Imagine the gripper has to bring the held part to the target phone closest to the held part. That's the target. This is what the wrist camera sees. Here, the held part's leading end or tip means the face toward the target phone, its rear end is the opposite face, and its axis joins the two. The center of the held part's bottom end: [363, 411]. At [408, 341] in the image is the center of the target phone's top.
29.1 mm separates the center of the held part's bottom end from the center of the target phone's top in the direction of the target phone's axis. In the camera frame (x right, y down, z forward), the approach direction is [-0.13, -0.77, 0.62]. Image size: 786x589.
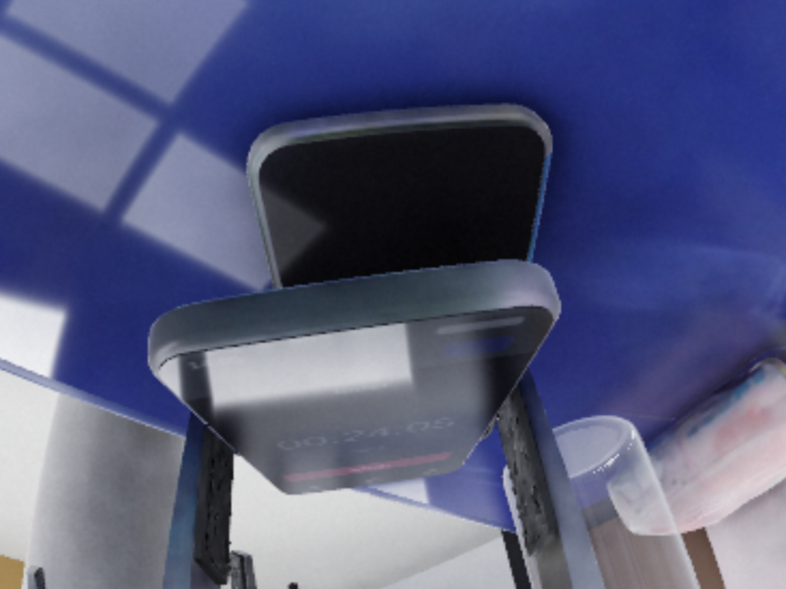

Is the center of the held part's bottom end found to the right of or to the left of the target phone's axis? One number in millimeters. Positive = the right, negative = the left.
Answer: -18.4
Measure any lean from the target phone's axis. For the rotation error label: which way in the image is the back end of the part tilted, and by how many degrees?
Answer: Left, 2°
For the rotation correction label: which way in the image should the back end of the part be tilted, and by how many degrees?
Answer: Right, 2°
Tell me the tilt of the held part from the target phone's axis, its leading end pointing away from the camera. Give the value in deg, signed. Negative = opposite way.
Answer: -16
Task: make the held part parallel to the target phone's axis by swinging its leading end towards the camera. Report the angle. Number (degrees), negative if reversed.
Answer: -16
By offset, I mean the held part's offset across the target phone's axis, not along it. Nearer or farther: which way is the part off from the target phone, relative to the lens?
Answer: Nearer
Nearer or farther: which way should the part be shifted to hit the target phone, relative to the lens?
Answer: Farther
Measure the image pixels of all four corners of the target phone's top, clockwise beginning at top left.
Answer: [241, 144], [559, 117], [490, 442], [320, 468]
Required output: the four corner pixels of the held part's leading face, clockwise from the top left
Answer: [132, 308], [561, 250], [456, 450], [280, 475]
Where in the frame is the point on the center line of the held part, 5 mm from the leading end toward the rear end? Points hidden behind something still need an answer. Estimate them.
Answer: [365, 427]
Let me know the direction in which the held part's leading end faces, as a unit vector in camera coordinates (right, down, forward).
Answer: [-0.14, -0.91, 0.38]
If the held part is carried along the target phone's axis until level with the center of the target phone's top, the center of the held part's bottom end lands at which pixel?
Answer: [351, 338]
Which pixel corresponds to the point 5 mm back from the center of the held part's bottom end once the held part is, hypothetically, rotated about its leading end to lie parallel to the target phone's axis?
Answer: [365, 425]
